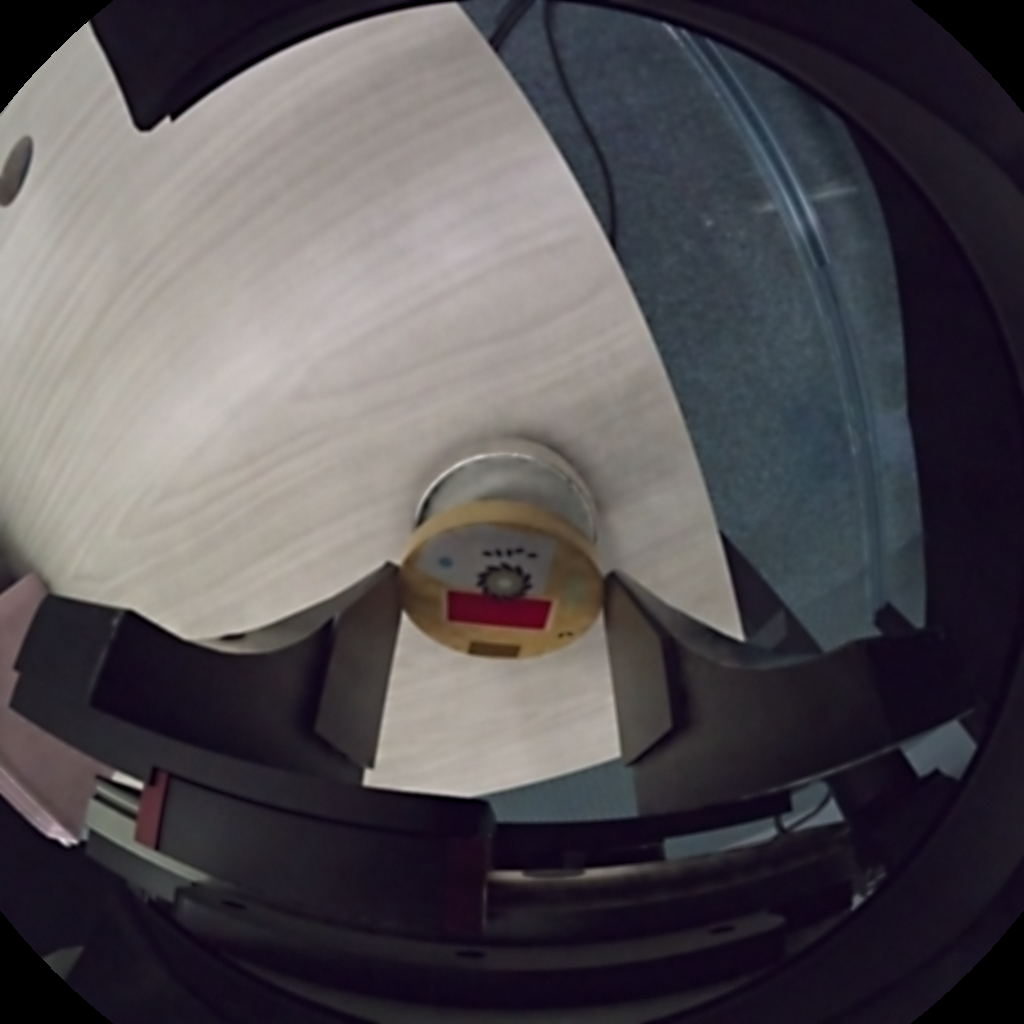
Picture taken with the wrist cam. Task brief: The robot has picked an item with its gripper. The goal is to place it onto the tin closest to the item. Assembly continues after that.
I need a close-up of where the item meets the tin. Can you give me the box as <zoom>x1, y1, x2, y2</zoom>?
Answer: <zoom>280, 350, 660, 730</zoom>
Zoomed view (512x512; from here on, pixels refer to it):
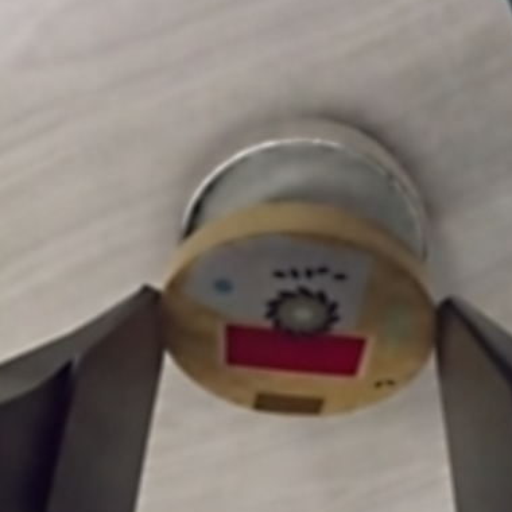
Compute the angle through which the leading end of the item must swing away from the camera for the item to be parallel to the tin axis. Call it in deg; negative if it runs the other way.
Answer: 14
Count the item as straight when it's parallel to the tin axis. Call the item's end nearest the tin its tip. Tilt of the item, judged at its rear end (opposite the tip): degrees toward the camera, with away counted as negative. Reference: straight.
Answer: -14°
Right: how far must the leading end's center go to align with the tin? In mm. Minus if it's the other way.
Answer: 0
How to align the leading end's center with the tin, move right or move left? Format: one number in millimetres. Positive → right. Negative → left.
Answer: 0
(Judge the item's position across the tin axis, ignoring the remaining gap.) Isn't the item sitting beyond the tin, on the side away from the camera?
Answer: Yes
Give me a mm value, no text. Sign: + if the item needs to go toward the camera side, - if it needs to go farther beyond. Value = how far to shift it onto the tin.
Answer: 10
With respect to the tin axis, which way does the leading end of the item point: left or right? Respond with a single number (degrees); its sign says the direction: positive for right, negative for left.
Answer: 1
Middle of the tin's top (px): (301, 259)
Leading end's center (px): (298, 312)
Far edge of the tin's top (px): (297, 361)
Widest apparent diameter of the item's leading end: 273 px
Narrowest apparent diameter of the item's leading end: 190 px
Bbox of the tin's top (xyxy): [176, 136, 427, 361]
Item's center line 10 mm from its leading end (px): (296, 342)
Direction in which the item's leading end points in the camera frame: [0.03, -0.61, 0.79]
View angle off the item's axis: 47 degrees
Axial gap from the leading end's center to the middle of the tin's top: 11 mm
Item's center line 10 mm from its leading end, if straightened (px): (297, 334)
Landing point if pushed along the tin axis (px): (298, 291)
